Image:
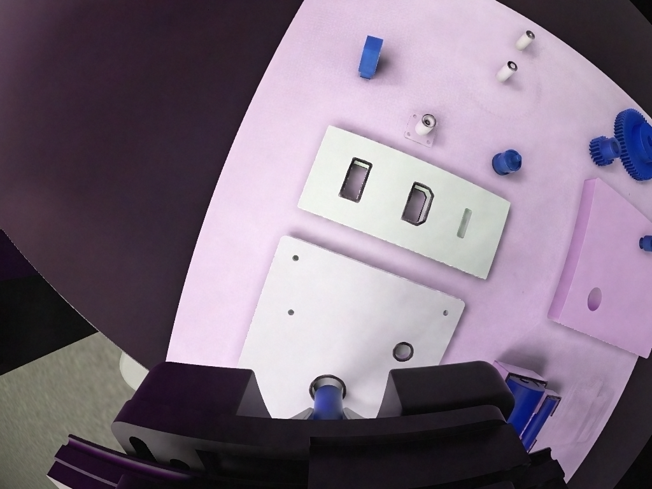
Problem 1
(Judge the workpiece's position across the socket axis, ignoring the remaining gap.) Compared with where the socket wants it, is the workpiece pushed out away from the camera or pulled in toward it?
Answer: Pushed out

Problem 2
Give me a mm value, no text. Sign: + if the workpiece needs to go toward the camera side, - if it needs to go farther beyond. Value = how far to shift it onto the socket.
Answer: 2.1

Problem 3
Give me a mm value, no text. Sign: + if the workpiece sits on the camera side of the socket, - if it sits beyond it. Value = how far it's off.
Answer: -2.1
